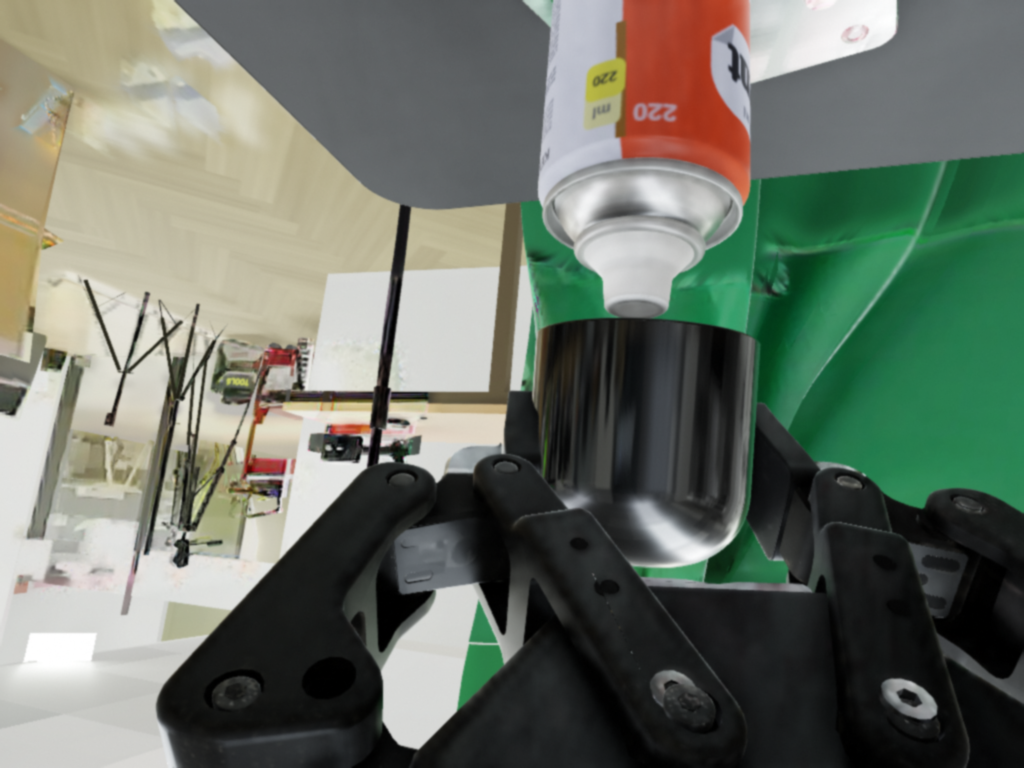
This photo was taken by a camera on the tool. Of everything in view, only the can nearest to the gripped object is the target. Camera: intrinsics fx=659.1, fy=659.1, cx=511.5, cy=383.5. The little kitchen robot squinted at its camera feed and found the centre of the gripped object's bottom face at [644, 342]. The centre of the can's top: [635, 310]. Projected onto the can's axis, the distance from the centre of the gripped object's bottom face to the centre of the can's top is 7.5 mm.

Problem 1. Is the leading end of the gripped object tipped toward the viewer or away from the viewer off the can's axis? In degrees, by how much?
toward, 6 degrees
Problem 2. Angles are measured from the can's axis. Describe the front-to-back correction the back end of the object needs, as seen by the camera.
Leaning toward the camera
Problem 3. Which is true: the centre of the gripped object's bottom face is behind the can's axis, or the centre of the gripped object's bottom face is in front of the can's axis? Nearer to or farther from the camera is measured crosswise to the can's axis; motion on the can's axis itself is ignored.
behind
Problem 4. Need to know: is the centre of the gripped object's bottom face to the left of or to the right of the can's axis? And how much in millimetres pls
right, 2.4 mm
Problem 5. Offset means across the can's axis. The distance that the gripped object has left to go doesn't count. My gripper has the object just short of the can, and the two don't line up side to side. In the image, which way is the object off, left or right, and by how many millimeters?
Right, 2.4 mm
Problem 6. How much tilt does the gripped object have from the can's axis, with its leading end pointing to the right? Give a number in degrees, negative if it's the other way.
+1
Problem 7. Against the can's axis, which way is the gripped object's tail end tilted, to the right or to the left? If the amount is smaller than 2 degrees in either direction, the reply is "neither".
neither
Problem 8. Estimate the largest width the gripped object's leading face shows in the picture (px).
224 px
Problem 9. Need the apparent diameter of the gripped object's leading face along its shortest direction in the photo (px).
42 px
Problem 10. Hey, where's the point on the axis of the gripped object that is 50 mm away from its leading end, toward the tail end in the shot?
[631, 549]
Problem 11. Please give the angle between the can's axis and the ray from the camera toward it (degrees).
70 degrees
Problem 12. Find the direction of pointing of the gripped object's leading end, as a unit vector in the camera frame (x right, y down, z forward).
[0.09, -0.99, 0.11]
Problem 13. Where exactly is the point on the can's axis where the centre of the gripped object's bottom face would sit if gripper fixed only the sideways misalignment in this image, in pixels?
[634, 339]
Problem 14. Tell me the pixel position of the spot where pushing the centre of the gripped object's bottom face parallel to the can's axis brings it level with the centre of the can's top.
[645, 313]
